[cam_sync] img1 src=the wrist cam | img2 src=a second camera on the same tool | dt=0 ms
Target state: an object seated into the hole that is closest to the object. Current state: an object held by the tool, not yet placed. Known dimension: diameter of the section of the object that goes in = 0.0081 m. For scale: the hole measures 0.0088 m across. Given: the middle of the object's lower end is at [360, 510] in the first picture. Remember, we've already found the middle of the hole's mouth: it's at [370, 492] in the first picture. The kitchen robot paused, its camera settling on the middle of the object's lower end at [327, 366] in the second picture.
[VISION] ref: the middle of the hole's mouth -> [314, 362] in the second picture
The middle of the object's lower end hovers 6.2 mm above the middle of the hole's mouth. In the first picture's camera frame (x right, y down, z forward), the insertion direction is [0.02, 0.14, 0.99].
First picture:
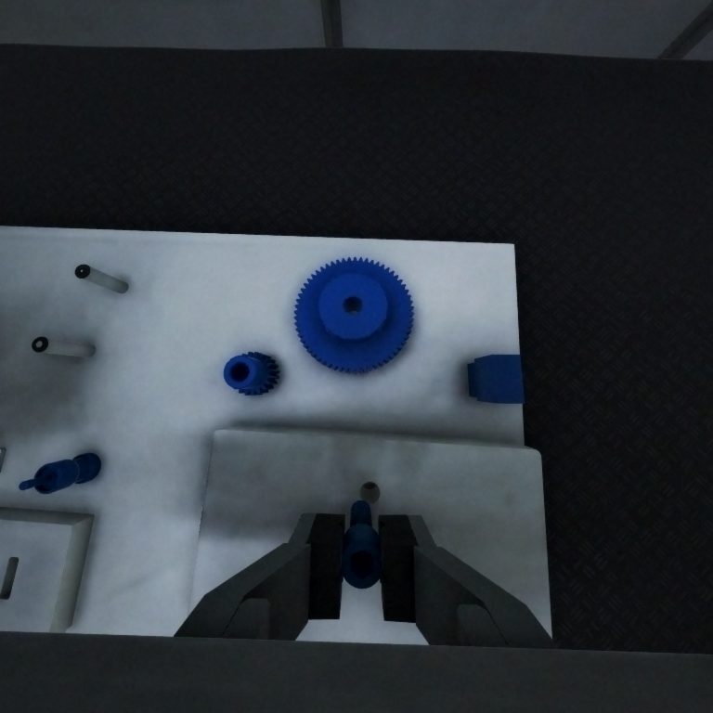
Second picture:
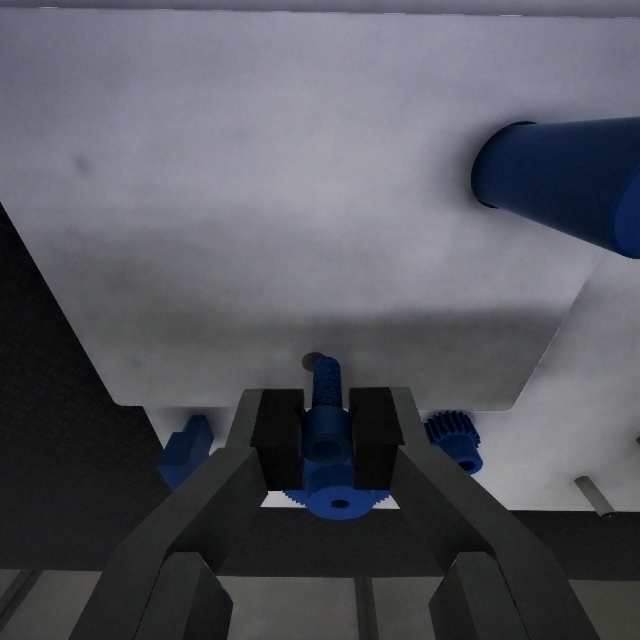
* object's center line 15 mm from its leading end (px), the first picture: [361, 534]
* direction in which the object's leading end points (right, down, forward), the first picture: [0.01, 0.15, 0.99]
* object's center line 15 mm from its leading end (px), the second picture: [327, 405]
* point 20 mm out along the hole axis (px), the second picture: [313, 411]
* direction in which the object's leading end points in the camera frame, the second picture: [0.02, -0.55, 0.83]
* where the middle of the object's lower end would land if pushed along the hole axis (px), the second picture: [326, 353]
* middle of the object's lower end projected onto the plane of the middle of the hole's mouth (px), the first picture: [360, 502]
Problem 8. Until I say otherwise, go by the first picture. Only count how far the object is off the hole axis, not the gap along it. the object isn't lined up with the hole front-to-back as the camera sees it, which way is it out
back, away from the camera
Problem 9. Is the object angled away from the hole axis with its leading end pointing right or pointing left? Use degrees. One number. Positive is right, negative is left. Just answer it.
-1
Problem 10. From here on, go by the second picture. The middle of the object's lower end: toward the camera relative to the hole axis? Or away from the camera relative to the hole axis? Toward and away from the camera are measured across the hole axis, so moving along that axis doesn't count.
toward
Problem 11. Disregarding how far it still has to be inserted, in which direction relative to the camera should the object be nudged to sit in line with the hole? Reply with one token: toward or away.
away
